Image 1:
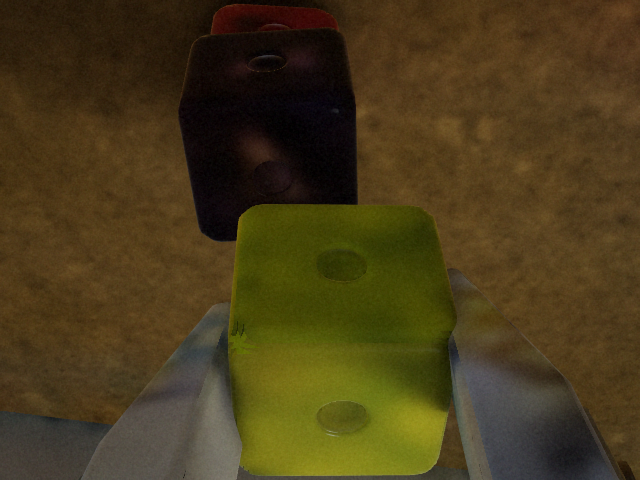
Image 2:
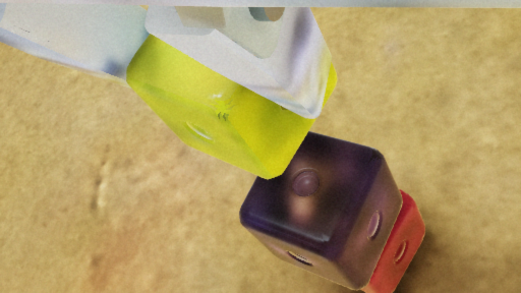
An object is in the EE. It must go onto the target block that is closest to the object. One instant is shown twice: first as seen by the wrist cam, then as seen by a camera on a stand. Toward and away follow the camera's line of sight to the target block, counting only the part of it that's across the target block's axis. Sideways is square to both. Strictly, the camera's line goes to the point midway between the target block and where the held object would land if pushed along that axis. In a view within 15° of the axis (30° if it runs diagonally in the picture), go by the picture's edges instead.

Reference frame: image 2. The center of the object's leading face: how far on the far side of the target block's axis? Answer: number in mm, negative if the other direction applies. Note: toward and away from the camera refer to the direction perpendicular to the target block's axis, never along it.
14
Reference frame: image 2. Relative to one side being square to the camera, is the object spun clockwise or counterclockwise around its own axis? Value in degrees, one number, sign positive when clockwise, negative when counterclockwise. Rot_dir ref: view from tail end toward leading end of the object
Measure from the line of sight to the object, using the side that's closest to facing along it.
-29.0
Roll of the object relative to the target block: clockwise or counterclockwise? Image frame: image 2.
Clockwise
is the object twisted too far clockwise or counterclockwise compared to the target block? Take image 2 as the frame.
clockwise
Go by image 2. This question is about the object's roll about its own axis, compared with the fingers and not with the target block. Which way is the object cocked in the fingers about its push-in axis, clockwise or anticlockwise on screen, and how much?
clockwise, 12.0°
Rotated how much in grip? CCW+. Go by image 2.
-12.0°
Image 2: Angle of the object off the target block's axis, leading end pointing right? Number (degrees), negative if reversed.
-0.7
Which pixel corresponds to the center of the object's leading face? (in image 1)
(333, 270)
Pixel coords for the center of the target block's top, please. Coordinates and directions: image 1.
(273, 178)
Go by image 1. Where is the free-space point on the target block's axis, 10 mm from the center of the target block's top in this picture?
(272, 207)
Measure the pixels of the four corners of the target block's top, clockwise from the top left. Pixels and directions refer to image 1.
(177, 111), (353, 100), (356, 237), (203, 246)
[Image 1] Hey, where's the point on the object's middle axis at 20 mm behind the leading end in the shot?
(337, 347)
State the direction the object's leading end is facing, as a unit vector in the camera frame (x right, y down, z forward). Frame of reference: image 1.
[-0.03, -0.64, 0.77]
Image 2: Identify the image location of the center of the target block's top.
(305, 183)
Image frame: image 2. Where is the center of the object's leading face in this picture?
(261, 114)
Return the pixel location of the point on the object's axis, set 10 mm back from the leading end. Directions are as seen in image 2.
(247, 94)
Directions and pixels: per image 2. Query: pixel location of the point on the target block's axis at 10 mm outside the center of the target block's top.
(293, 167)
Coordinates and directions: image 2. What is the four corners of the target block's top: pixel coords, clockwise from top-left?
(283, 123), (381, 148), (332, 254), (233, 216)
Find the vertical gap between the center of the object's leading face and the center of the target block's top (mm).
20
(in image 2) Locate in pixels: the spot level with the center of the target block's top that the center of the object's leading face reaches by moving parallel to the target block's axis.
(286, 149)
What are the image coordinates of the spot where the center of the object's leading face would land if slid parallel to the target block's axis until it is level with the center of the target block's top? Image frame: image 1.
(328, 208)
